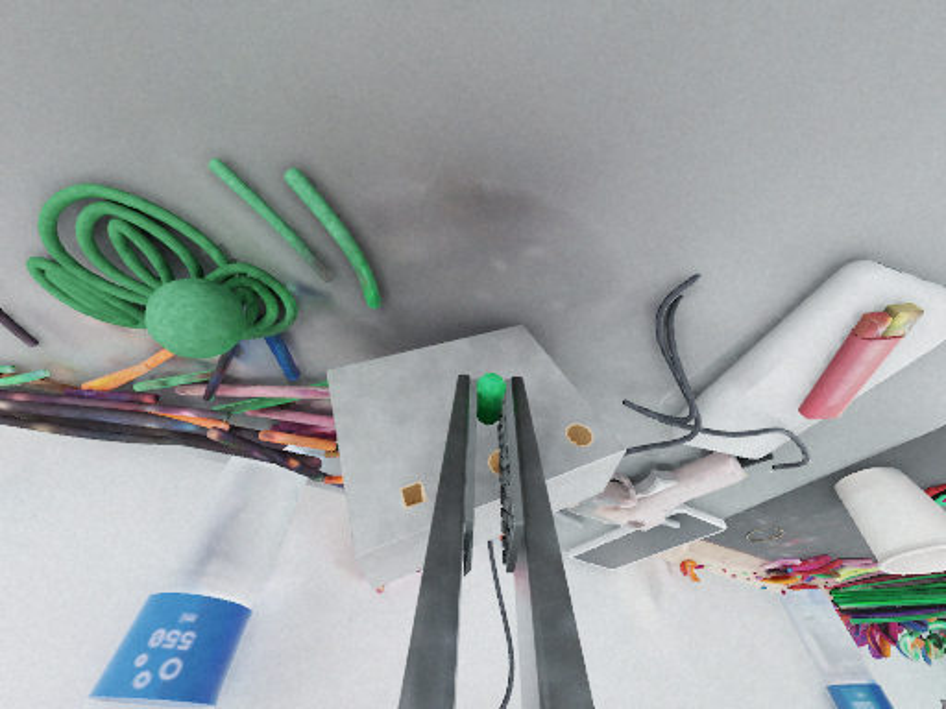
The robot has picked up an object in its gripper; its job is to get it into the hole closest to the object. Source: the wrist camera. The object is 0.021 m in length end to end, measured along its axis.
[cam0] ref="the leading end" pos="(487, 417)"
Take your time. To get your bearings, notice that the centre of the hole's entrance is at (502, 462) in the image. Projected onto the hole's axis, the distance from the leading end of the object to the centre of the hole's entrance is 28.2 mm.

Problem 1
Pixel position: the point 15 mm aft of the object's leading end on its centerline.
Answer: (490, 391)
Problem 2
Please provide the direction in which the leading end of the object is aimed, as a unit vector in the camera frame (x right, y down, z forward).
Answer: [-0.03, 0.68, 0.73]
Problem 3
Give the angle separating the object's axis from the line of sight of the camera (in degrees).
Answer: 33
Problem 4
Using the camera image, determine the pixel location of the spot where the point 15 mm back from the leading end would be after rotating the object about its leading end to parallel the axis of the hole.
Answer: (490, 388)
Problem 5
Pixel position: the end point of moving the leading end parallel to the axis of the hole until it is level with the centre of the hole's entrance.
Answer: (483, 460)
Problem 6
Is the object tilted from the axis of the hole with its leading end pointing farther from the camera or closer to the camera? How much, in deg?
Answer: 5 degrees farther
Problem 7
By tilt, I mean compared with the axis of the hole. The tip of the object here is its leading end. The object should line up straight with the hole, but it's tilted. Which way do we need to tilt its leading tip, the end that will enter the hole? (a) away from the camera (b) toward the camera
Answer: b
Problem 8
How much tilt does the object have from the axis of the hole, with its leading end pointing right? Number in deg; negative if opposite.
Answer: -1
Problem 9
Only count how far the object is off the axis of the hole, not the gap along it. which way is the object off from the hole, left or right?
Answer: left
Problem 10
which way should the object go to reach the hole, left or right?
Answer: right
